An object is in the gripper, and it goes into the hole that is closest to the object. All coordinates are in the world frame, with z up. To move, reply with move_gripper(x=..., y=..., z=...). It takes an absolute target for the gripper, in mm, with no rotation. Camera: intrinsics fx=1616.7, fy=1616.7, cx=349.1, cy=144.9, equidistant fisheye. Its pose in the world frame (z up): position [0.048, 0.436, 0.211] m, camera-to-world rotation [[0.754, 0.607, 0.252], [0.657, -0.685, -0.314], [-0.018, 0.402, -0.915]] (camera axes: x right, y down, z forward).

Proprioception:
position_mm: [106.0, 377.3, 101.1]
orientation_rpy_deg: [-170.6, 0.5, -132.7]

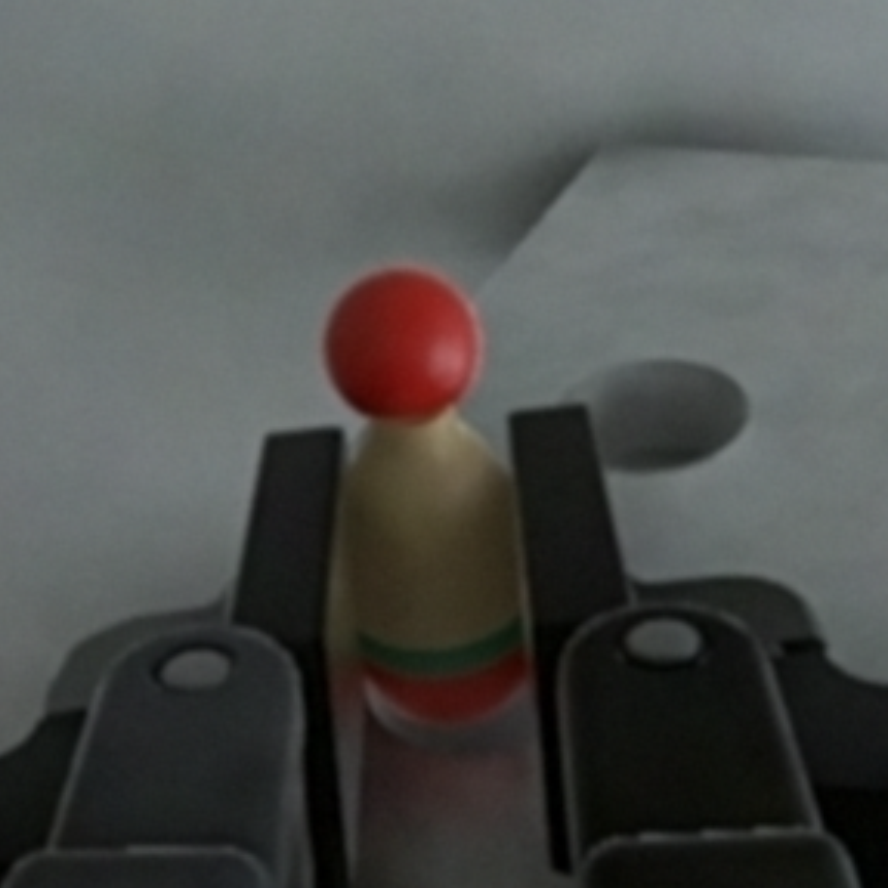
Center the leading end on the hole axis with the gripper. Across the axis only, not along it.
move_gripper(x=107.8, y=379.4, z=99.3)
